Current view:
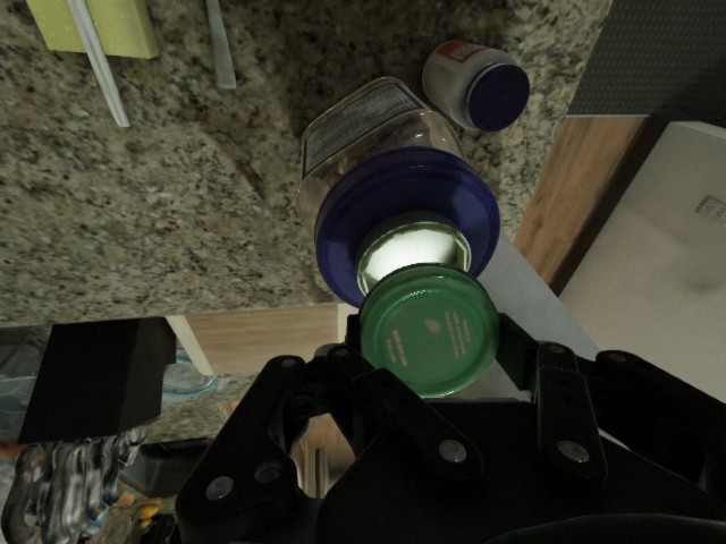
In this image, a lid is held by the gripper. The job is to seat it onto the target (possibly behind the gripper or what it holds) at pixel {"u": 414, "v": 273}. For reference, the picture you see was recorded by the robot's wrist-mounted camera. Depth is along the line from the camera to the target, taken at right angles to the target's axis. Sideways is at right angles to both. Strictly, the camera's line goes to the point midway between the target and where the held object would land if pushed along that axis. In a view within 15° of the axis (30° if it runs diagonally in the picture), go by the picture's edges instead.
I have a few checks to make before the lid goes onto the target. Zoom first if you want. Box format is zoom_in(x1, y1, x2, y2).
zoom_in(270, 160, 560, 450)
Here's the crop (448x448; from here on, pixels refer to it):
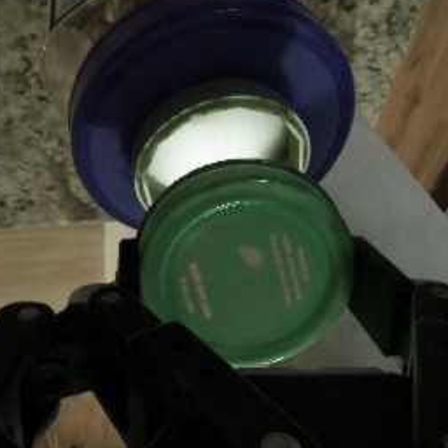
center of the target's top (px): [223, 175]
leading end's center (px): [238, 257]
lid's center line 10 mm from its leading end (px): [244, 273]
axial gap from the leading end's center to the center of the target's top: 31.1 mm
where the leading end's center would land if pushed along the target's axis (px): [216, 195]
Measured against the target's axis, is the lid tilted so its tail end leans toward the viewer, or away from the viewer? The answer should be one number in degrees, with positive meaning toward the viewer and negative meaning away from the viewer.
22.6
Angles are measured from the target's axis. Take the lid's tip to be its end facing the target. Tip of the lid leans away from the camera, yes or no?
Yes
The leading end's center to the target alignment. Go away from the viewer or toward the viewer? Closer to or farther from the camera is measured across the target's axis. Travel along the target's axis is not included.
toward
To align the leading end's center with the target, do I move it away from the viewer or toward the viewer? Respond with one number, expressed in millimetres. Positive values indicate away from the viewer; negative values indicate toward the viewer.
-9.4
